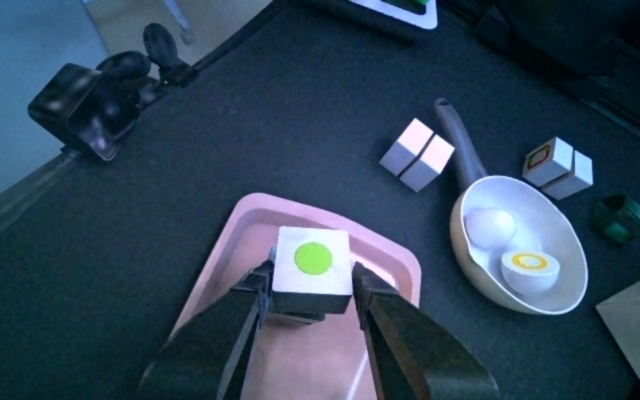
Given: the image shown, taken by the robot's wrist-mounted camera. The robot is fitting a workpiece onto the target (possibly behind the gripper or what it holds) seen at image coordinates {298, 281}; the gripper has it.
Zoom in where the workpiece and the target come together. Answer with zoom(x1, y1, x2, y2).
zoom(230, 220, 410, 400)
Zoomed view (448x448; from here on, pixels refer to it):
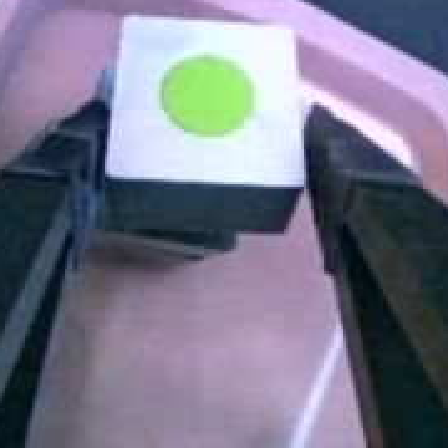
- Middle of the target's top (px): (169, 154)
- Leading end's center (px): (199, 148)
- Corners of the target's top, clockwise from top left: (105, 60), (255, 92), (237, 253), (69, 224)
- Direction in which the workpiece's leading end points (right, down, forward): [-0.11, 0.69, 0.72]
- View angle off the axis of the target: 16 degrees
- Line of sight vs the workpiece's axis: 29 degrees
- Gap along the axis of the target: 12 mm
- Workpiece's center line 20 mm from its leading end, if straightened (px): (223, 128)
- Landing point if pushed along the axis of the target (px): (186, 158)
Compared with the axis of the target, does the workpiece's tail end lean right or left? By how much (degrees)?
Left, 9 degrees
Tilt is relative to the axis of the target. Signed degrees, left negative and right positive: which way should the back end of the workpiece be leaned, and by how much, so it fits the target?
+9°
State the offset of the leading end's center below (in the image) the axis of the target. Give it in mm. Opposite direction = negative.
1
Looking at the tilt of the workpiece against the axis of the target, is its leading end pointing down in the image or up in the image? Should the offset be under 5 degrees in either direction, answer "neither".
Down
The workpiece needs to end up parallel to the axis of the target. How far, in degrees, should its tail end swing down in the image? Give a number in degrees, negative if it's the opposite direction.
18
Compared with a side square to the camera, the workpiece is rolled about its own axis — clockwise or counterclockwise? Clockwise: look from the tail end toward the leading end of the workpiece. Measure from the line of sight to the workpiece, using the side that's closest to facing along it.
Counterclockwise
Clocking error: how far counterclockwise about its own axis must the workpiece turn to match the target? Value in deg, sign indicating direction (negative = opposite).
-4
